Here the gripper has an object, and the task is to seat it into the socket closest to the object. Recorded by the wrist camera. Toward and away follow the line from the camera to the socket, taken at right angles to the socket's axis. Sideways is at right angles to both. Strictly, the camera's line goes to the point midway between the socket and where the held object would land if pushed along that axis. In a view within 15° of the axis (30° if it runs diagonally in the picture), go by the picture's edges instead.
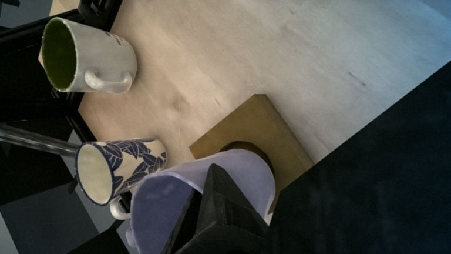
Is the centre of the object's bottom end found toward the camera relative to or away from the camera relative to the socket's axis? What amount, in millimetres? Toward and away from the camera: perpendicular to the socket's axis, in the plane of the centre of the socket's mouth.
toward, 3.5 mm
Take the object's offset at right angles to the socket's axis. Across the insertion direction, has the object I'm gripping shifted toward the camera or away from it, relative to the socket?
It has shifted toward the camera.
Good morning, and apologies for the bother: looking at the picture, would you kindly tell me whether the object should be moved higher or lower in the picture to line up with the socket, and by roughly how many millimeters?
Higher, by 7.0 mm
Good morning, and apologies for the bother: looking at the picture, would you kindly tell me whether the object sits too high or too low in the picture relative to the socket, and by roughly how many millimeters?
Too low, by 7.0 mm
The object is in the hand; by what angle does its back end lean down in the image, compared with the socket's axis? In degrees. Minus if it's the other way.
-1
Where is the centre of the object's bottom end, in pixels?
(242, 181)
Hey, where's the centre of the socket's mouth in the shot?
(242, 172)
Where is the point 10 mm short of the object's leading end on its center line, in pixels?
(238, 184)
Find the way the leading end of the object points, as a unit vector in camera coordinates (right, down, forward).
[0.49, -0.12, 0.86]
